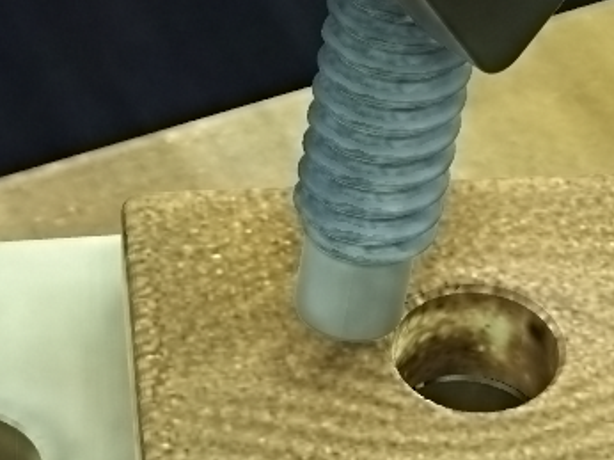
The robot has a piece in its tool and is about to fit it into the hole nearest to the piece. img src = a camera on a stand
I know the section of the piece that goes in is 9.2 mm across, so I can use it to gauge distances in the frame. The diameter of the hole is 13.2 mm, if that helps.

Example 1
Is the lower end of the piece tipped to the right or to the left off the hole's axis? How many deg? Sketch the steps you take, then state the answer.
Lower end at [346, 312]
20 mm back along its center line: [388, 93]
If it were straight, that would be at [357, 115]
The difference has a component of 28.8 px to the right
At about 13.77 px/mm, that's 28.8 / 13.77 = 2.1 mm
Its top leans asin(2.1 / 20) = 6° that way, so its lower end points to the left
So: 6 deg left
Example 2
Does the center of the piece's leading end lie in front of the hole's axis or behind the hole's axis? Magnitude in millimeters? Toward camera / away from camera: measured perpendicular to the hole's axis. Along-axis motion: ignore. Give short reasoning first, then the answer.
Lower end at [346, 312], hole at [475, 347]
Gap along the axis ≈ 4.7 mm
Pushed straight in, it lands at [344, 355]
Its miss has a component of 18.5 px toward the viewer
Scale that way ≈ 9.16 px/mm
Offset = 18.5 / 9.16 = 2.0 mm
So: 2.0 mm in front
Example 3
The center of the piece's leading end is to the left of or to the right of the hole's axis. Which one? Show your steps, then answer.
Lower end at [346, 312], hole at [475, 347]
Gap along the axis ≈ 4.7 mm
Pushed straight in, it lands at [344, 355]
Its miss has a component of 130.1 px to the left
Scale that way ≈ 12.87 px/mm
Offset = 130.1 / 12.87 = 10.1 mm
So: left
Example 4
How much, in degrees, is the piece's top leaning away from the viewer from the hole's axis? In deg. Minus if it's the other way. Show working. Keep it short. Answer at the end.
Lower end at [346, 312]
20 mm back along its center line: [388, 93]
If it were straight, that would be at [357, 115]
The difference has a component of 28.2 px away from the viewer
At about 9.06 px/mm, that's 28.2 / 9.06 = 3.1 mm
Its top leans asin(3.1 / 20) = 9° that way, so its lower end points toward the viewer
So: 9
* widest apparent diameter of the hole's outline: 169 px
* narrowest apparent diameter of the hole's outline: 119 px
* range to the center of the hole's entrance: 25.6 cm
